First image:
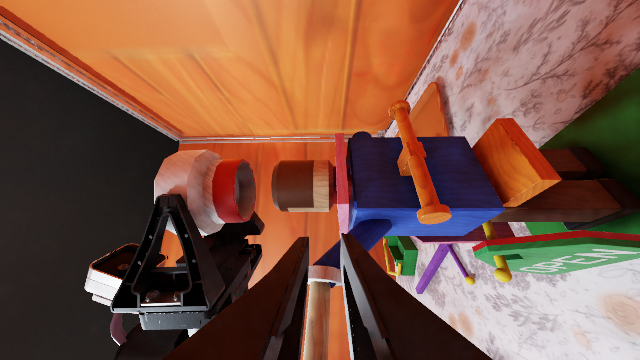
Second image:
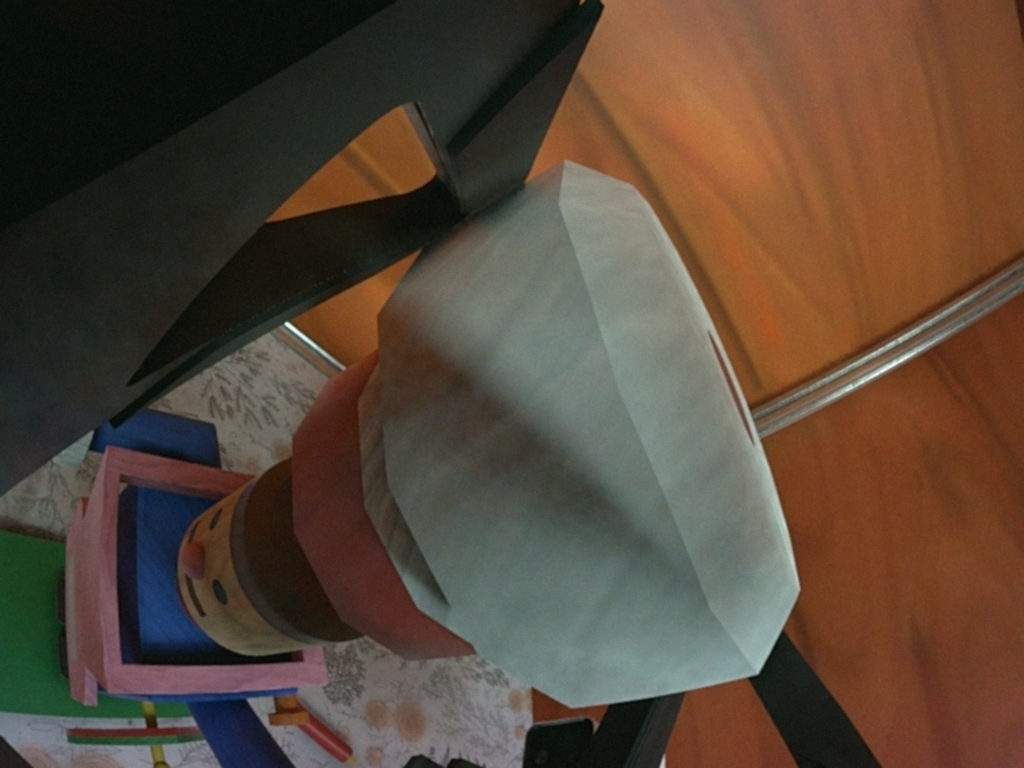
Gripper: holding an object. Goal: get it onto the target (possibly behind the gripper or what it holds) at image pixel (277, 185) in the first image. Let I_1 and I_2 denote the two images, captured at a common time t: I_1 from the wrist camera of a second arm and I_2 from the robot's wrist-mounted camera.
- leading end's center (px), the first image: (246, 190)
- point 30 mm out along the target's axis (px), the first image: (244, 185)
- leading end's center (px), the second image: (415, 508)
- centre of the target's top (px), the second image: (340, 541)
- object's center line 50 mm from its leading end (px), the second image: (669, 413)
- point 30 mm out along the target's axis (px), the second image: (433, 501)
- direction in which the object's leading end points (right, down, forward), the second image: [-0.82, 0.38, 0.42]
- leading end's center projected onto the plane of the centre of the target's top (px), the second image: (325, 546)
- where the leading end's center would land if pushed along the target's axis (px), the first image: (277, 190)
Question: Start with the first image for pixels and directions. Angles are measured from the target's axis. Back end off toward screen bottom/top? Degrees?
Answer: Toward screen bottom, 2.5°
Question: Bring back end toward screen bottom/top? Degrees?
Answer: Toward screen top, 2.5°
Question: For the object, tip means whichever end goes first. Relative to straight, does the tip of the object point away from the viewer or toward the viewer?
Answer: away
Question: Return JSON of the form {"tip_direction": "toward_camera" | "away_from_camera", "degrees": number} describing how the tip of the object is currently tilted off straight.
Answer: {"tip_direction": "away_from_camera", "degrees": 2.4}
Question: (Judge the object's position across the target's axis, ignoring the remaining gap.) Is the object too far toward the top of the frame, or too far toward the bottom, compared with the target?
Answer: Too far toward the bottom
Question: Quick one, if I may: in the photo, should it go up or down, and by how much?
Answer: Up, 3.9 mm
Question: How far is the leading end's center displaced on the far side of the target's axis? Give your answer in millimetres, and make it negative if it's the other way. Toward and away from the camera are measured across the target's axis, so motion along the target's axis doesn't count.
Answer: 3.0
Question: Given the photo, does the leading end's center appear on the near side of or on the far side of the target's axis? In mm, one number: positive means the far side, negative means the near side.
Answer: 3.0
